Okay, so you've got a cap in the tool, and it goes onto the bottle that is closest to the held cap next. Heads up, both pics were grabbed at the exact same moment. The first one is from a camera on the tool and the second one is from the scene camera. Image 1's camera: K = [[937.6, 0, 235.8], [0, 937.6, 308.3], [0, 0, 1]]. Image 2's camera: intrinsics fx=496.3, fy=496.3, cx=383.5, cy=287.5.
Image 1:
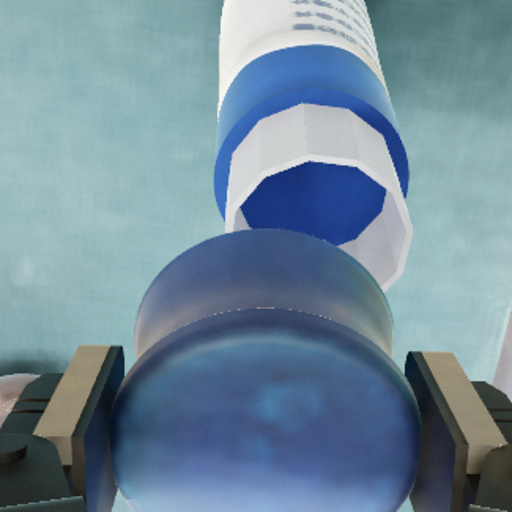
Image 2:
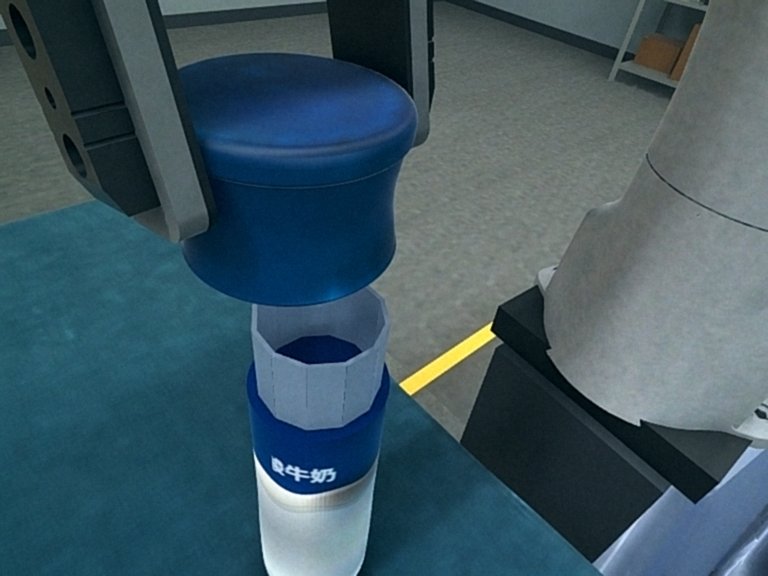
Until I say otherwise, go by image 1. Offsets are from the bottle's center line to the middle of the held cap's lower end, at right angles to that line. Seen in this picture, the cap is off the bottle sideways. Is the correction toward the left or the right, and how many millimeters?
Toward the right, 11.4 mm

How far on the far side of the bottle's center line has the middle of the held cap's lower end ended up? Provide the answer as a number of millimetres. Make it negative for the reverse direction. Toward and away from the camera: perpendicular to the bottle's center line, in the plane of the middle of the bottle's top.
1.2

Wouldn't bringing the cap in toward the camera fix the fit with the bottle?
Yes

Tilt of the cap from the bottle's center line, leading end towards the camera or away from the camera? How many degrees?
0.6° away
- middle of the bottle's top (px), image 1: (317, 242)
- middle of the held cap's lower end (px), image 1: (263, 342)
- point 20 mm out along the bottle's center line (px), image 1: (322, 292)
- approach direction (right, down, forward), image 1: [0.02, -0.54, 0.84]
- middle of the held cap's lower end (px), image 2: (292, 236)
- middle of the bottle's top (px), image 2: (321, 314)
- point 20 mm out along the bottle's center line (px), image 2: (322, 260)
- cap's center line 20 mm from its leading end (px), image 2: (289, 154)
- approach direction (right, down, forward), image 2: [-0.10, 0.74, 0.66]
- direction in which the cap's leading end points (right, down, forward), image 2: [-0.10, 0.75, 0.66]
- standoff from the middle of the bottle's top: 34.1 mm
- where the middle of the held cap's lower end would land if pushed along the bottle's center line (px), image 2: (295, 338)
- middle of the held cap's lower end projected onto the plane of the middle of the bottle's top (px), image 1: (263, 250)

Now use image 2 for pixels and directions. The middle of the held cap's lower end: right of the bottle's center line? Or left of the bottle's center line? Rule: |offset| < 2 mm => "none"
left

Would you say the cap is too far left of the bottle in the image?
Yes
